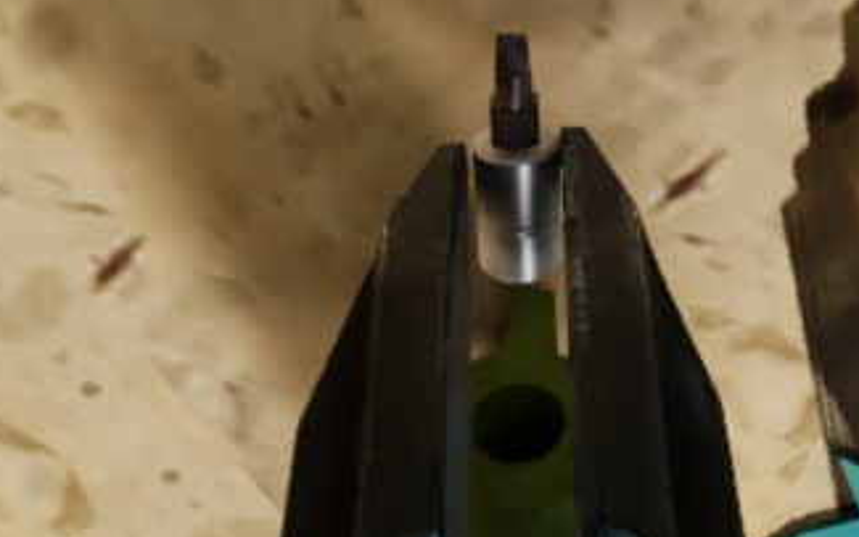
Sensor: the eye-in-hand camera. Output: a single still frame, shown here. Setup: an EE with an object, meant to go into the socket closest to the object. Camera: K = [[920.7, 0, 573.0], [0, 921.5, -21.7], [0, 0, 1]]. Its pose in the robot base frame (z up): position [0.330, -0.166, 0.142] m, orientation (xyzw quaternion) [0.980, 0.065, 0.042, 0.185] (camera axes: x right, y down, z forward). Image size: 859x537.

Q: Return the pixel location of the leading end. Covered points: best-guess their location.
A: (521, 258)
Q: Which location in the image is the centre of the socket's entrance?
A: (518, 421)
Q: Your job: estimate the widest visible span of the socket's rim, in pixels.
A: 97 px
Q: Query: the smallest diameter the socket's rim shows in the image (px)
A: 78 px
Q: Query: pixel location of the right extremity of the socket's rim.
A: (566, 417)
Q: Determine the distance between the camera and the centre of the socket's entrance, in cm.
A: 16.3 cm
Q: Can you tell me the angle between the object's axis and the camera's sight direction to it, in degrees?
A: 52.5°
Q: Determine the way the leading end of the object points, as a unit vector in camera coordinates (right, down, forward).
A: [0.02, 0.93, 0.35]
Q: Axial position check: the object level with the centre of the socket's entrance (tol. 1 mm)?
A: No
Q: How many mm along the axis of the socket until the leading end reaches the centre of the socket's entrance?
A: 33.9 mm
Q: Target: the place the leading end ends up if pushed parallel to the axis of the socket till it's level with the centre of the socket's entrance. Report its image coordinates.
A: (530, 436)
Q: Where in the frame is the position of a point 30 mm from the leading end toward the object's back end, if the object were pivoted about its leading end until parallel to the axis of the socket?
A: (511, 70)
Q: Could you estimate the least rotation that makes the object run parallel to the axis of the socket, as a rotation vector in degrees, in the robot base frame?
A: [1, 0, 0]
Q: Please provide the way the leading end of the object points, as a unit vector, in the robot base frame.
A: [0.16, -0.99, 0.02]
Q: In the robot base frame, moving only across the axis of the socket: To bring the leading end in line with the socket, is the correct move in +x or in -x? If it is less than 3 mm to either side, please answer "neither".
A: neither
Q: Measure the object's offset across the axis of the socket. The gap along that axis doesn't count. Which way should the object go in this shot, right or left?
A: It should go left.
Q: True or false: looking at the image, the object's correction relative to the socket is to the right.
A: False
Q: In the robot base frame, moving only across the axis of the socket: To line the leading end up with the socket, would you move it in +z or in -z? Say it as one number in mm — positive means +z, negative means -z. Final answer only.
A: -3.0
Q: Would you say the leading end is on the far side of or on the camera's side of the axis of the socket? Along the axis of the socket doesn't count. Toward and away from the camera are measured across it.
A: Camera's side
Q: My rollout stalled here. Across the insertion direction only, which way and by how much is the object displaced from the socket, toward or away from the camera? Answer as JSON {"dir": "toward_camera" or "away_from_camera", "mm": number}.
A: {"dir": "toward_camera", "mm": 3.1}
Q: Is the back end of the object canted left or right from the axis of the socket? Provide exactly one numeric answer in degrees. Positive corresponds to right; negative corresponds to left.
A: 0.4
